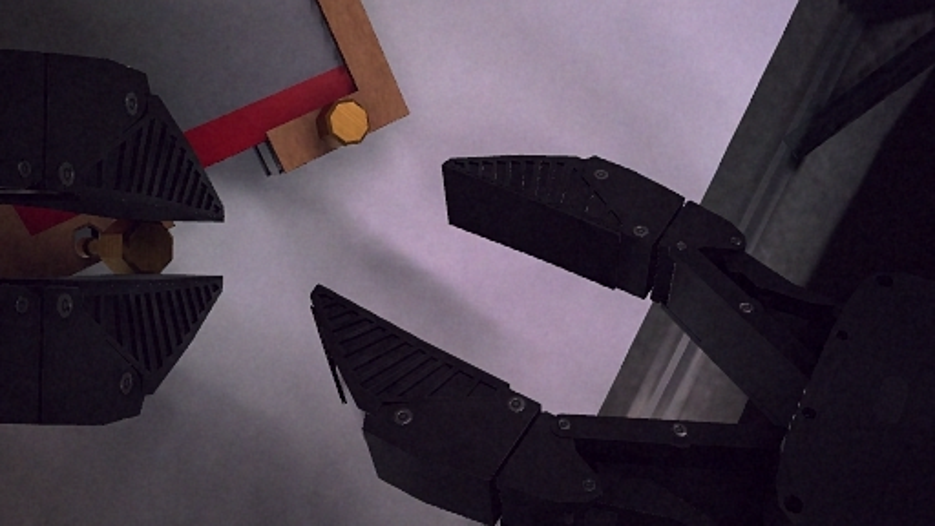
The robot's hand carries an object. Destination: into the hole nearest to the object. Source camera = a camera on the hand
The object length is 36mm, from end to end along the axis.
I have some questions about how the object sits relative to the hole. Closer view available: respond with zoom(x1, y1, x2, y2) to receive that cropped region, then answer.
zoom(0, 170, 190, 360)
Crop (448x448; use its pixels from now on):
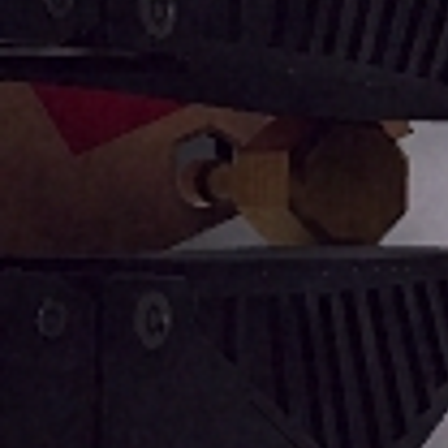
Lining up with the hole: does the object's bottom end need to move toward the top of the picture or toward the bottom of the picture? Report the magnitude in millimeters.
2.2 mm up
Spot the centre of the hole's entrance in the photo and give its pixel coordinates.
(209, 163)
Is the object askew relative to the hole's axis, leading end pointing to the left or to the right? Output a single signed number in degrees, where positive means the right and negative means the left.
-26
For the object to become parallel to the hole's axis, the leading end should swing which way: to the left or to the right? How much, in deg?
26 degrees right
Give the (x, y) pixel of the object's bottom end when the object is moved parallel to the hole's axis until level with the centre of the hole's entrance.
(184, 181)
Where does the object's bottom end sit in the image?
(185, 182)
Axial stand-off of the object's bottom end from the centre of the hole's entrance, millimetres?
Hard to tell from nearly end-on: probably 0 to 12 mm. A side view would help.
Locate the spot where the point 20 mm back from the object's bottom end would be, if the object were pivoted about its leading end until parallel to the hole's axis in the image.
(194, 188)
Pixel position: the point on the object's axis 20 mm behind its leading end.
(275, 182)
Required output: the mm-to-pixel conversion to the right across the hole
8.7
